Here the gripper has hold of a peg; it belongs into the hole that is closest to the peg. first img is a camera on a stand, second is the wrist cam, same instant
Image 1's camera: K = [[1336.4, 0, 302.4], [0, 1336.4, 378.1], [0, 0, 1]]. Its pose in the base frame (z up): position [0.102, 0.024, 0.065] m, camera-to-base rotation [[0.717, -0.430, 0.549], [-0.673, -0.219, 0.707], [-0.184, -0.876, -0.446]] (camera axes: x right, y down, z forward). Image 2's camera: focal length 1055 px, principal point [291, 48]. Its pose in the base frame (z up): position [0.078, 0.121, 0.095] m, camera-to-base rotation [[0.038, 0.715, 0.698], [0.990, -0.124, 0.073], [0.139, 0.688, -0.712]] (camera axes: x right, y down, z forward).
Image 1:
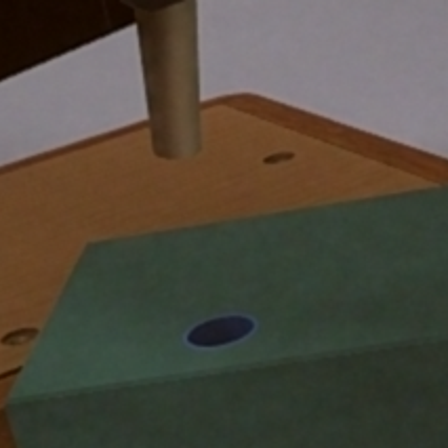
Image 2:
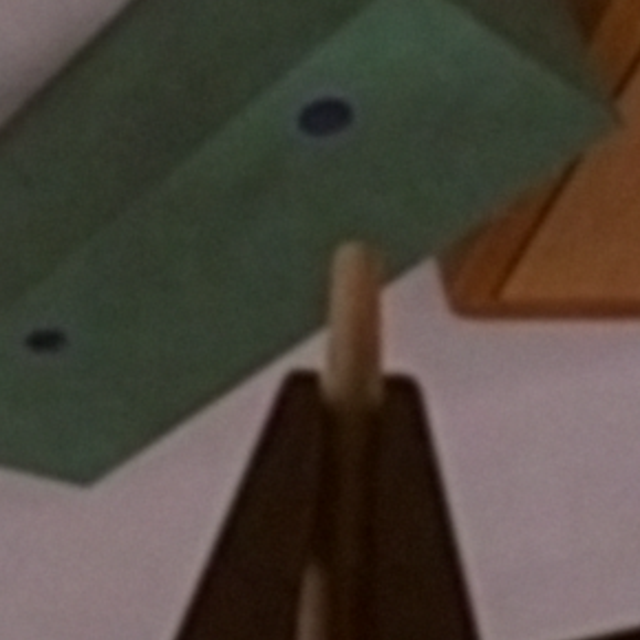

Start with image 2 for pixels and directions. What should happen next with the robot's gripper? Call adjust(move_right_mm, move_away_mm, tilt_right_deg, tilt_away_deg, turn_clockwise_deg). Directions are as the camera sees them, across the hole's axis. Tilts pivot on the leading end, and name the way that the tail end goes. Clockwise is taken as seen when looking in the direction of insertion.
adjust(-0.2, -0.2, 12, 0, 0)
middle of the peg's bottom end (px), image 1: [177, 148]
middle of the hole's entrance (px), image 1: [220, 331]
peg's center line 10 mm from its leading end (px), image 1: [169, 55]
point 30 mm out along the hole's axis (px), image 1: [156, 61]
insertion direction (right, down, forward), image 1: [0.18, 0.88, 0.45]
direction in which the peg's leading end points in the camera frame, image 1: [0.02, 0.82, 0.57]
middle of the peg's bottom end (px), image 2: [357, 255]
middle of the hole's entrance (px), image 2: [325, 117]
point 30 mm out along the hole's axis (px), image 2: [371, 326]
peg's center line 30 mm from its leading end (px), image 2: [347, 531]
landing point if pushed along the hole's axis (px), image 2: [327, 118]
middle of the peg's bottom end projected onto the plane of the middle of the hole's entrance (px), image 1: [220, 330]
